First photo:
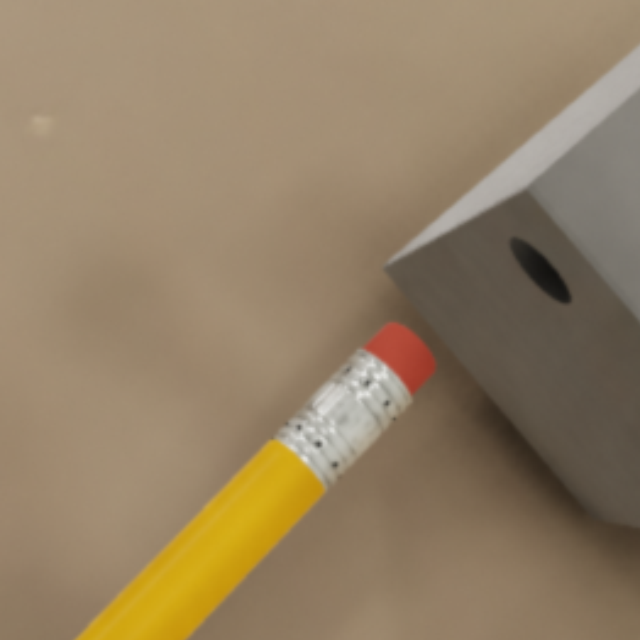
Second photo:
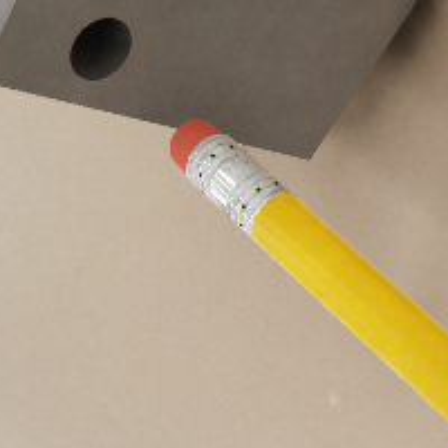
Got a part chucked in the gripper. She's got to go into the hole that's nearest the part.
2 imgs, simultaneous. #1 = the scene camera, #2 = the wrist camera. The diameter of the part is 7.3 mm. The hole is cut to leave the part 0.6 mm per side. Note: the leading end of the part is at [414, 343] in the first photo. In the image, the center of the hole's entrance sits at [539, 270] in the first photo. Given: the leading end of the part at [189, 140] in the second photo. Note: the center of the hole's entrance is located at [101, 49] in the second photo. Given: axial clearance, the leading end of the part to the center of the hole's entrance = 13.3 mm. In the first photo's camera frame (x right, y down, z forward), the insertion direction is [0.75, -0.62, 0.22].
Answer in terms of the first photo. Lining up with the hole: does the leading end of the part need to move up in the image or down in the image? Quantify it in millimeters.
2.7 mm down
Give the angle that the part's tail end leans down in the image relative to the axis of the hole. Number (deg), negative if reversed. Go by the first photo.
4
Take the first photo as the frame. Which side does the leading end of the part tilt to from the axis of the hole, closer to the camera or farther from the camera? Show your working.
If it were straight, the part would be seen about 79° from end-on
It's seen about 73° from end-on
Its tail end leans 79 - 73 = 6° closer to the camera, so its leading end points farther from the camera
So: farther
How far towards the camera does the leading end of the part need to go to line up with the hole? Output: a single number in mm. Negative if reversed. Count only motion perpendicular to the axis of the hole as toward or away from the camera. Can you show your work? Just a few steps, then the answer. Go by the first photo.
The first photo: leading end at [414, 343], hole at [539, 270]
The second photo: leading end at [189, 140], hole at [101, 49]
Let g be the gap along the axis, d the offset away from the first photo's camera, and s the offset downward in the first photo
s ≈ -2.7 mm
In the first photo it looks 14.0 mm out along the axis: 0.96 g + 0.28 d = 14.0
In the second photo it looks 0.5 mm across the axis (down is positive): -0.44 d - 0.9 s = 0.5
Solving: g = 13.3 mm, d = 4.4 mm
So: 4.4
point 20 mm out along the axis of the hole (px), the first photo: [387, 405]
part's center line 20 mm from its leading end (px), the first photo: [273, 489]
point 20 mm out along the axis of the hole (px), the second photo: [210, 155]
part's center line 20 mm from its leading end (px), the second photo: [293, 235]
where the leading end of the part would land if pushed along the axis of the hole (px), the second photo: [120, 74]
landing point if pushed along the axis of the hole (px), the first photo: [511, 258]
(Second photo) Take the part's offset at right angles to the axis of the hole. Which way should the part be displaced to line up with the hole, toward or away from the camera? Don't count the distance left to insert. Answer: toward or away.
toward
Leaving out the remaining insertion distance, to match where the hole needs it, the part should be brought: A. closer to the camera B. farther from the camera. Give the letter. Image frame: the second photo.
A
